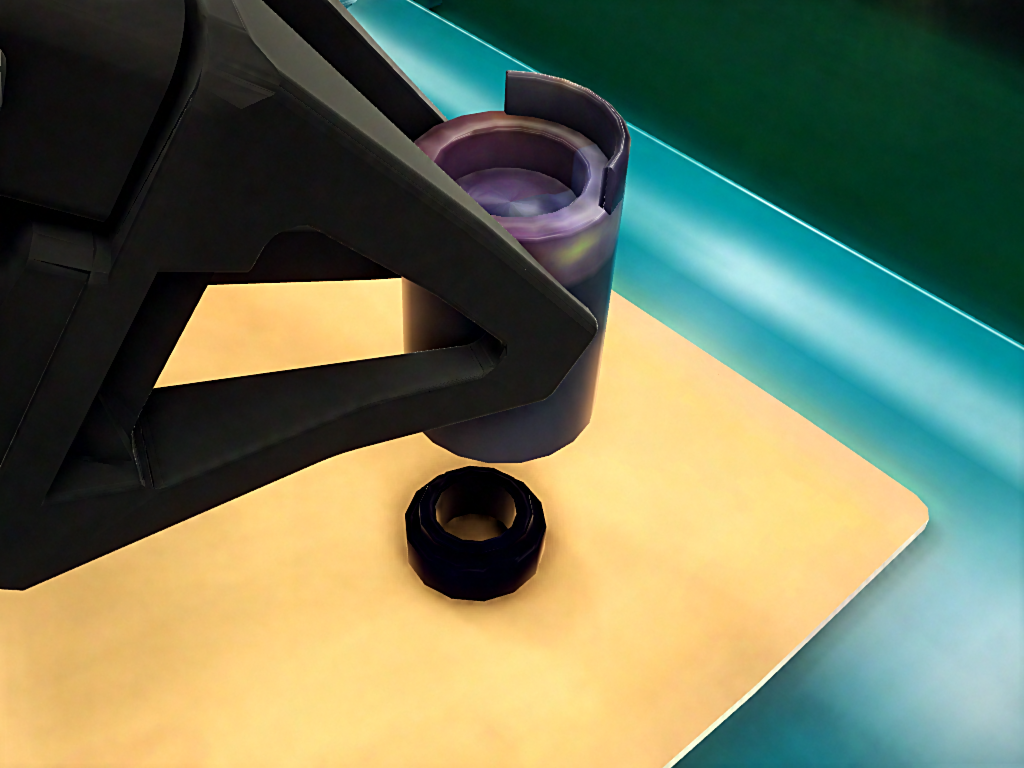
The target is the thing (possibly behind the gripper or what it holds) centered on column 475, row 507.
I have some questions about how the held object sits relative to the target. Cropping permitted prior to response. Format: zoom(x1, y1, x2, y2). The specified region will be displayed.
zoom(170, 0, 790, 620)
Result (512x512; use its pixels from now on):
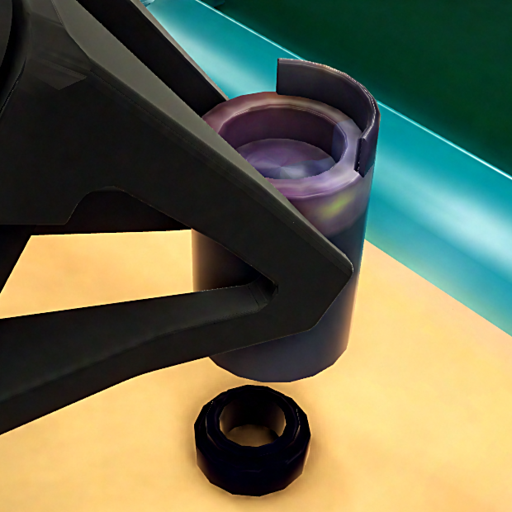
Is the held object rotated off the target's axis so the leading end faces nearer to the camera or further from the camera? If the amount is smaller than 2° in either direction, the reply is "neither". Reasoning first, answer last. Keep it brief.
If it were straight, the held object would be seen about 45° from end-on
It's seen about 45° from end-on
Its tail end leans 45 - 45 = 0°
Final answer: neither
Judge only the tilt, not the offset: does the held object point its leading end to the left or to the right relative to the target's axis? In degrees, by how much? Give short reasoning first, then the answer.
Leading end at (272, 326)
30 mm back along its center line: (279, 203)
If it were straight, that would be at (277, 201)
The difference has a component of 1.6 px to the right
At about 5.82 px/mm, that's 1.6 / 5.82 = 0.3 mm
Its tail end leans asin(0.3 / 30) = 1° that way, so its leading end points to the left
Final answer: left, 1°
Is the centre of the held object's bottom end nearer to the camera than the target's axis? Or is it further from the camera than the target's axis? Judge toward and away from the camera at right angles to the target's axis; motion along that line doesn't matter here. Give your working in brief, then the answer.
Leading end at (272, 326), target at (252, 418)
Gap along the axis ≈ 26.7 mm
Pushed straight on, it lands at (269, 414)
Its miss has a component of 4.5 px further from the camera
Scale that way ≈ 3.62 px/mm
Offset = 4.5 / 3.62 = 1.2 mm
Final answer: further
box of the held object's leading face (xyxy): [194, 273, 350, 385]
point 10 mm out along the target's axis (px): (252, 387)
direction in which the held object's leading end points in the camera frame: [-0.04, 0.71, 0.71]
